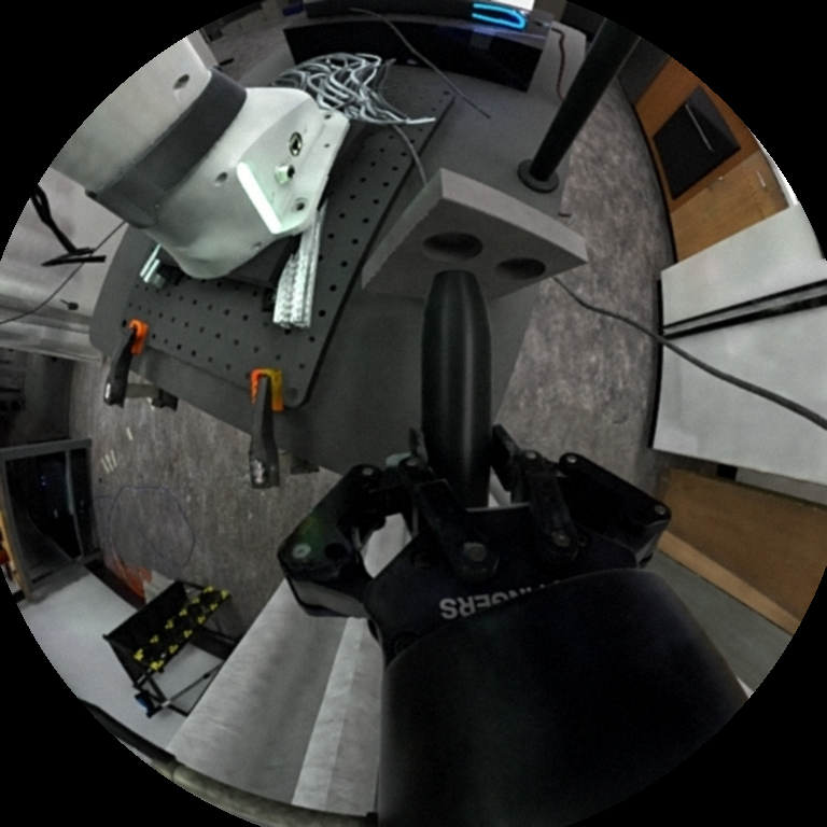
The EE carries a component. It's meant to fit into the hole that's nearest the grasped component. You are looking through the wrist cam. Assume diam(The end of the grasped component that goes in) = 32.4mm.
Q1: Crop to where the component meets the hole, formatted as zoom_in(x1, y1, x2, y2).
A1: zoom_in(290, 170, 640, 520)
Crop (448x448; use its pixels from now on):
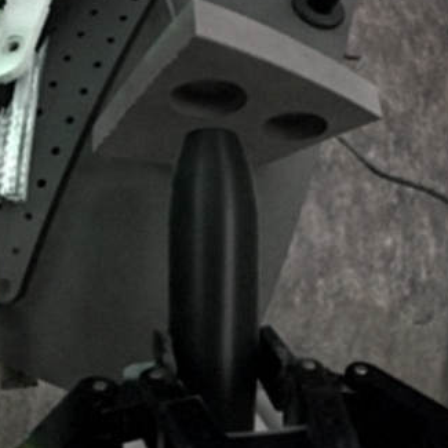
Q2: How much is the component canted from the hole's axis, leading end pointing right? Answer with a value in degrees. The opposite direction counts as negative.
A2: 1
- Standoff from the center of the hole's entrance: 17.1 mm
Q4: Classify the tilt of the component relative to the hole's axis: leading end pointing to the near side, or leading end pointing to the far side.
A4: Near side
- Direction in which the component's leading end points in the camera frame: [-0.01, -1.00, -0.09]
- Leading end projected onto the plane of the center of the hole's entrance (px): (209, 102)
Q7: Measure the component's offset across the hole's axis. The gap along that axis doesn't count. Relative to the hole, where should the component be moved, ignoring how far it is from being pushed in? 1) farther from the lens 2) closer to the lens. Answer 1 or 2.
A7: 2
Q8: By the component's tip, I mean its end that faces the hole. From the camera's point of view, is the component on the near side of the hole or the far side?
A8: The far side.
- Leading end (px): (211, 135)
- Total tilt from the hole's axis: 4°
